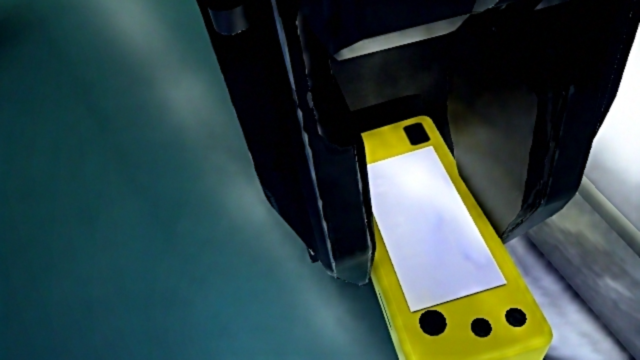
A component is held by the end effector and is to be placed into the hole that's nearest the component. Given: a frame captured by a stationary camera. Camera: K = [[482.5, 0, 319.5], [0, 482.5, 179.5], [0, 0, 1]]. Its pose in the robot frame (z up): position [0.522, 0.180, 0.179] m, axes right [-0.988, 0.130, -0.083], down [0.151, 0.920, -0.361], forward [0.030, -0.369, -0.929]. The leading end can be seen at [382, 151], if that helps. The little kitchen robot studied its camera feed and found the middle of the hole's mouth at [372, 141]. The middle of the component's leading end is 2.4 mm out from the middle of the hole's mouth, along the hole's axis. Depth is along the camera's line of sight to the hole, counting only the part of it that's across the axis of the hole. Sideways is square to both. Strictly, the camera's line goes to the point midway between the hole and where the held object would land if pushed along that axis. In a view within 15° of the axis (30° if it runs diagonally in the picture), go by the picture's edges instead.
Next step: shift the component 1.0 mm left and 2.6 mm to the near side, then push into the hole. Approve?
No. Swing the component's tail end 5° to the near side, pivoting on its leading end. Then make that move, and push it straight in.

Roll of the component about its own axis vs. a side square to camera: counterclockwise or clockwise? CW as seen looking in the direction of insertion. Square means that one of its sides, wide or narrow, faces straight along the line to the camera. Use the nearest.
clockwise

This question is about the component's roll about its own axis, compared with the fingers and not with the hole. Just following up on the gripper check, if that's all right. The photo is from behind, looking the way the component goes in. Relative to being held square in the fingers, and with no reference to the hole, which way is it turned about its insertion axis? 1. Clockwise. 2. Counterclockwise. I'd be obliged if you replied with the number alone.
2

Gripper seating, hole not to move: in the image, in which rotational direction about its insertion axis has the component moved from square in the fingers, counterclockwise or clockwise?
Counterclockwise

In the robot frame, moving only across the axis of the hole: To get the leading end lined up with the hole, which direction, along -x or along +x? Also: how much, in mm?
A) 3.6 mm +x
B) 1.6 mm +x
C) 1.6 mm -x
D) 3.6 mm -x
B

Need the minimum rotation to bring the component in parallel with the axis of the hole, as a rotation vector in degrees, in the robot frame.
[5, 1, 0]

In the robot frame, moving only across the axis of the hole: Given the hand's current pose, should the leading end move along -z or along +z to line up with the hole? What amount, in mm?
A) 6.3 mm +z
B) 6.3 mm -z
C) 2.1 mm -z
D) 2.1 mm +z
D

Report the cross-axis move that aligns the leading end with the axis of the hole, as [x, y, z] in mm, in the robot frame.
[1.6, -0.7, 2.1]
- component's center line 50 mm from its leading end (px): [459, 325]
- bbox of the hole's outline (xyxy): [313, 90, 425, 186]
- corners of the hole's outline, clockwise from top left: [313, 122], [422, 90], [425, 158], [329, 186]
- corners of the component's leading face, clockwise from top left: [330, 139], [427, 110], [427, 162], [341, 188]
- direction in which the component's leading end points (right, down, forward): [-0.22, -0.73, 0.65]
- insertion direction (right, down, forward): [-0.21, -0.67, 0.71]
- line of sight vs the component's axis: 49°
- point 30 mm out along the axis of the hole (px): [412, 225]
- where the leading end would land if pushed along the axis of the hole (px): [379, 146]
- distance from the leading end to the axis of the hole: 2.8 mm
